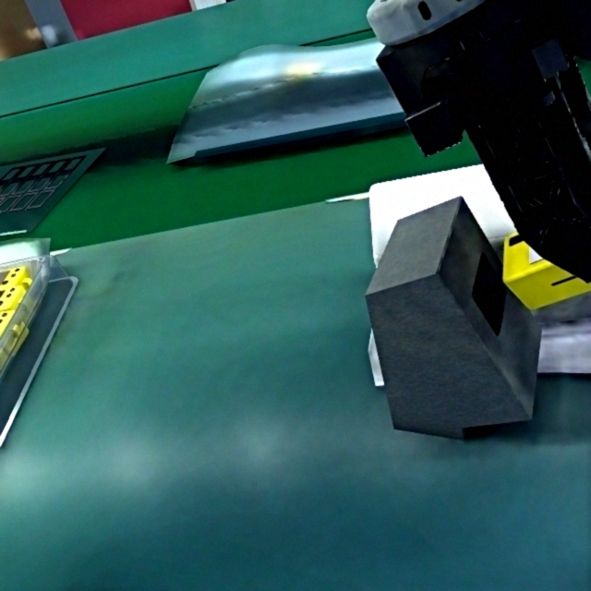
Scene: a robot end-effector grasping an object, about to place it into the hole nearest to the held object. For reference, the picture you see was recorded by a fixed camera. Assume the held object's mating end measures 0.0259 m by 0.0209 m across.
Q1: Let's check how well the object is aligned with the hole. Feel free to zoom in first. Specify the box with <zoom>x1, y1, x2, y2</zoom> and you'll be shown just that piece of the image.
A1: <zoom>381, 190, 591, 400</zoom>
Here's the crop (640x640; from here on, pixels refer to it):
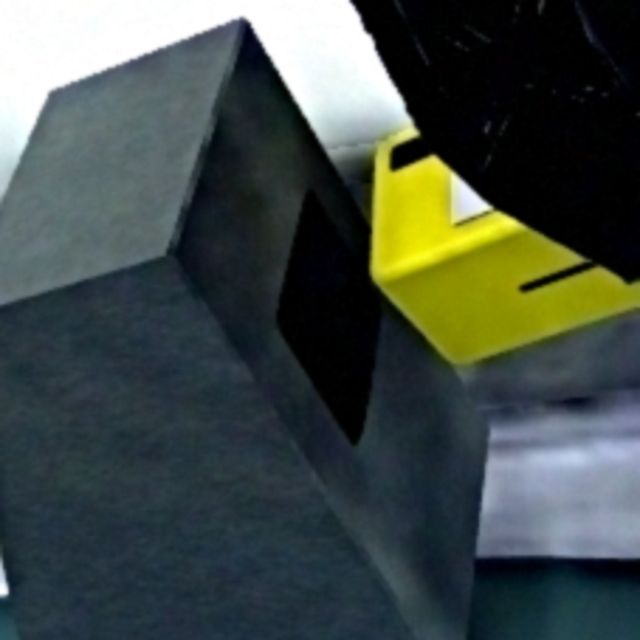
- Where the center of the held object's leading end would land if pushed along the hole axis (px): (349, 272)

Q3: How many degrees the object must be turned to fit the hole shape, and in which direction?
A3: 9° clockwise

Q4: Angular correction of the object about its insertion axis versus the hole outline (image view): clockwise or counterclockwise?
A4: clockwise
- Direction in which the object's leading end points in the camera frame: [-0.67, 0.33, 0.67]

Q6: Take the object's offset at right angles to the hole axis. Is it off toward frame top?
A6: Yes

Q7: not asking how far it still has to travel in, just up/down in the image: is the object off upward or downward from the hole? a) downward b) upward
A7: b
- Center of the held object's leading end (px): (410, 256)
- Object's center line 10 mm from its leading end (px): (482, 227)
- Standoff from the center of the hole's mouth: 8 mm

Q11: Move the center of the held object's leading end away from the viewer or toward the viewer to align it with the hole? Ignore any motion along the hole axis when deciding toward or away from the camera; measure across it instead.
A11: Toward

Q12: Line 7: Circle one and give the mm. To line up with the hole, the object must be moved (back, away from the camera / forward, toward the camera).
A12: Forward, toward the camera, 10 mm

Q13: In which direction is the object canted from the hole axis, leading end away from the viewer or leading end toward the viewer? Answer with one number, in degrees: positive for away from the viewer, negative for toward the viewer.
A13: +4
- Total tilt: 7°
